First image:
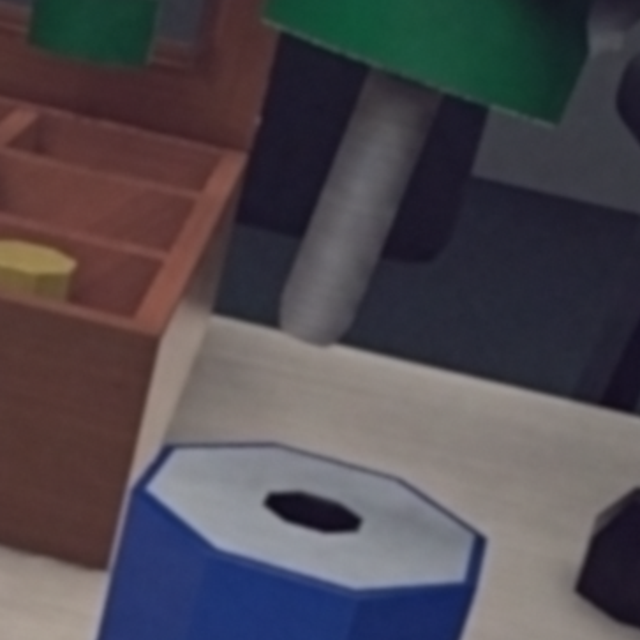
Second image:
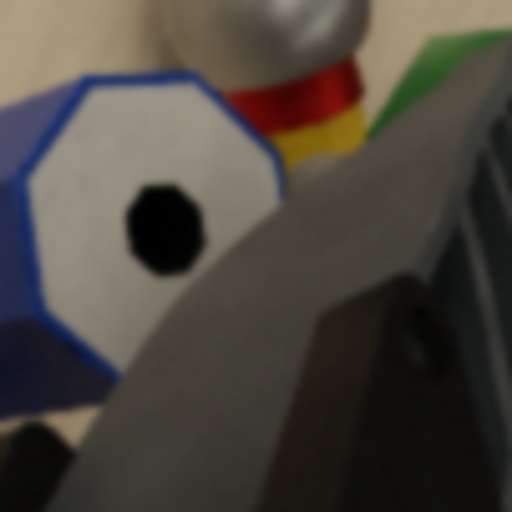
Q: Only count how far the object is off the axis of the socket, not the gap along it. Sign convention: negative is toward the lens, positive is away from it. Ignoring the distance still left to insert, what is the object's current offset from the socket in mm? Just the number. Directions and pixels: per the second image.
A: 6.8

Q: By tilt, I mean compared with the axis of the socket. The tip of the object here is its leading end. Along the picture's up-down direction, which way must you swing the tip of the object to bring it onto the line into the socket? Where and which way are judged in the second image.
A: Downward

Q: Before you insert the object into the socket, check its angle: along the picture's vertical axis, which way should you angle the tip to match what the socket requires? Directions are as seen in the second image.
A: Down
